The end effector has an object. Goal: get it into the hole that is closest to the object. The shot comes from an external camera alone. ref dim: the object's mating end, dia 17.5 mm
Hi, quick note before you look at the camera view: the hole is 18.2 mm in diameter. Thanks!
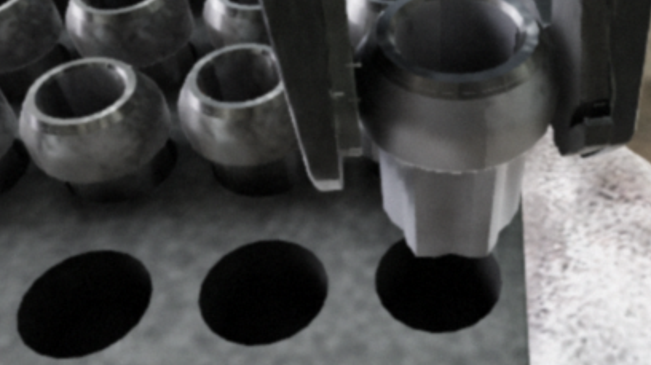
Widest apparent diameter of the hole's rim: 127 px
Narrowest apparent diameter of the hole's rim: 103 px
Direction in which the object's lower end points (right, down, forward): [0.01, 0.62, 0.79]
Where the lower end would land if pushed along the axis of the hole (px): [449, 274]
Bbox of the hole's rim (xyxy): [374, 230, 501, 333]
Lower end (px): [450, 211]
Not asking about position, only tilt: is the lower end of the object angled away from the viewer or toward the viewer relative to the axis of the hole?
Away
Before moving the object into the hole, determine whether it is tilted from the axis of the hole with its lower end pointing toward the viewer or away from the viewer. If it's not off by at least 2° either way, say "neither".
neither
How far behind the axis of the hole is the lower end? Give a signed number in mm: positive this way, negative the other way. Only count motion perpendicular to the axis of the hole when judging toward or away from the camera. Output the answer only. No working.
+1
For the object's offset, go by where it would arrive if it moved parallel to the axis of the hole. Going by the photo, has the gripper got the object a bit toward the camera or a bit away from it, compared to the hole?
A bit away from the camera, 1 mm.
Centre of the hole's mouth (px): [438, 278]
